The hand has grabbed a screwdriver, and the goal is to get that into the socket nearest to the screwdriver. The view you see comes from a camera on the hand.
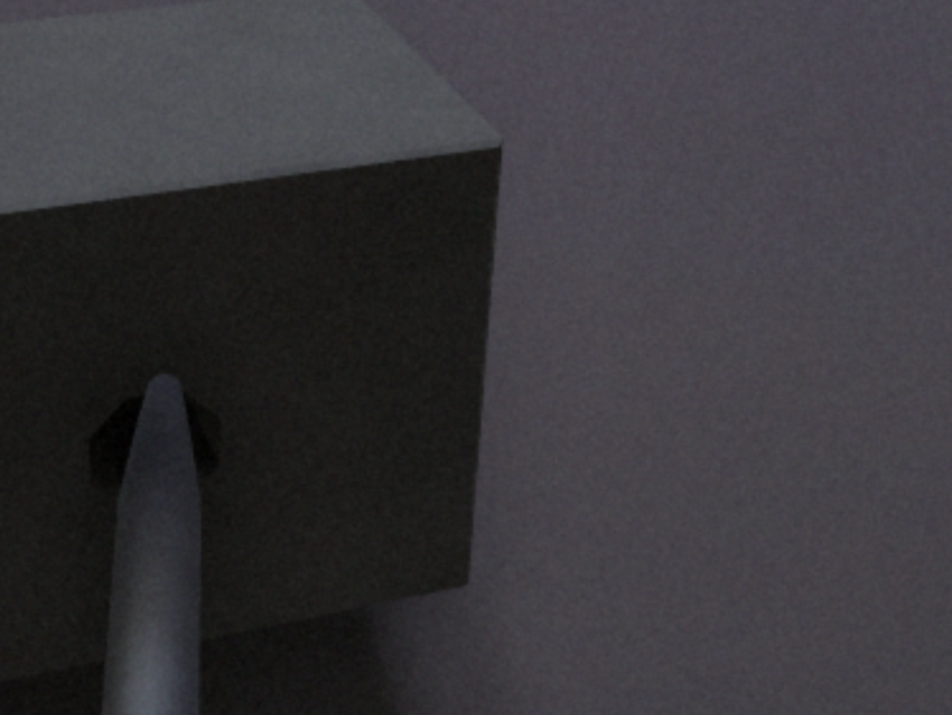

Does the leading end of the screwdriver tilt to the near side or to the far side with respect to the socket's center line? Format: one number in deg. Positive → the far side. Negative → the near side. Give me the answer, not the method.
6
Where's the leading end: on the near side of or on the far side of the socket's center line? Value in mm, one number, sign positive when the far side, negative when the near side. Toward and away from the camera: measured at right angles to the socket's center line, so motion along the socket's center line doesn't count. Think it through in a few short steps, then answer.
Leading end at (164, 385), socket at (155, 452)
Gap along the axis ≈ 4.0 mm
Pushed straight in, it lands at (152, 360)
Its miss has a component of 84.2 px to the near side
Scale that way ≈ 9.51 px/mm
Offset = 84.2 / 9.51 = 8.9 mm
=> -8.9
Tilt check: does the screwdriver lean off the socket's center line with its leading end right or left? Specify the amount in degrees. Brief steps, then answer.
Leading end at (164, 385)
30 mm back along its center line: (155, 619)
If it were straight, that would be at (275, 611)
The difference has a component of 111.6 px left
At about 14.77 px/mm, that's 111.6 / 14.77 = 7.6 mm
Its back end leans asin(7.6 / 30) = 15° that way, so its leading end points right
=> right, 15 deg
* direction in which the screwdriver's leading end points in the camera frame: [-0.04, -0.49, 0.87]
